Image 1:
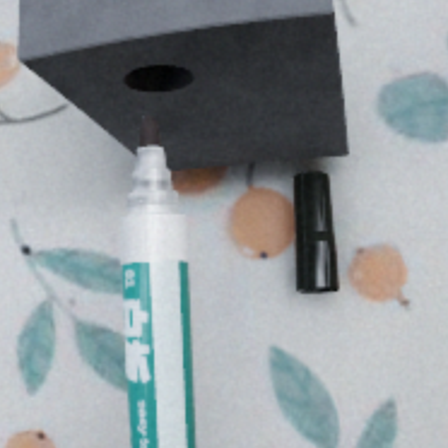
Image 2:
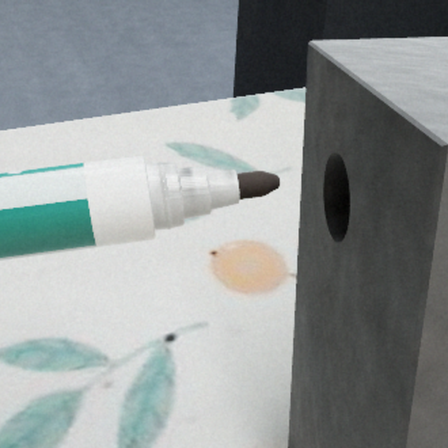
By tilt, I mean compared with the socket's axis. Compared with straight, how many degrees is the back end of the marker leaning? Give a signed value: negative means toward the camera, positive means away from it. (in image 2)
+2.9°
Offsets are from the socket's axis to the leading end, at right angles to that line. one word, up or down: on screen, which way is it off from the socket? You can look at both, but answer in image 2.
up
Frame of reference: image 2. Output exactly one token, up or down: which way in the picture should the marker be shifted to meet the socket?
down
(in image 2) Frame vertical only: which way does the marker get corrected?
Toward the bottom
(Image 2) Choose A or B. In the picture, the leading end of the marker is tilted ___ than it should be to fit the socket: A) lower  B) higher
B
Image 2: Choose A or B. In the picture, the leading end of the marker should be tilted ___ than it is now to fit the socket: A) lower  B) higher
A
